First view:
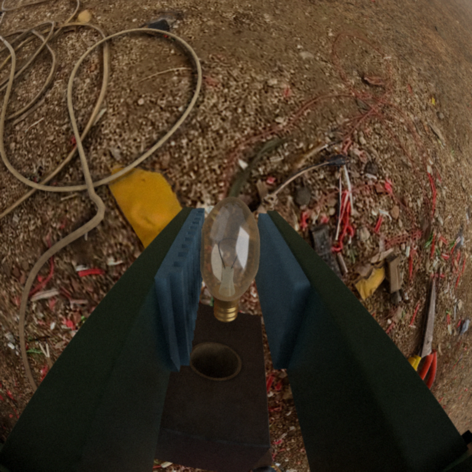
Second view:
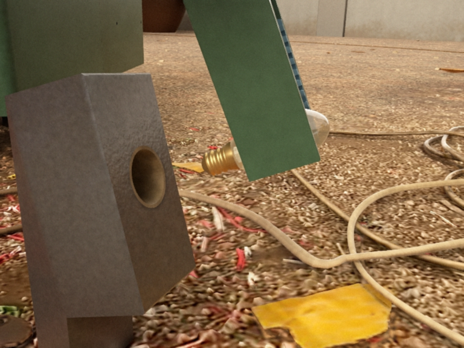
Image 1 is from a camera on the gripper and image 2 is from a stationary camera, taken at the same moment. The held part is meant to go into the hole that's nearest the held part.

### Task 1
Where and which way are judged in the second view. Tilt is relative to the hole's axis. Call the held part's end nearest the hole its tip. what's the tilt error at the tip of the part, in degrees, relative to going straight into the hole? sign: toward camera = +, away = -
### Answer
+7.5°
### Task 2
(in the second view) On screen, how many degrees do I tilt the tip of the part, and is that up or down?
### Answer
8.7°, up
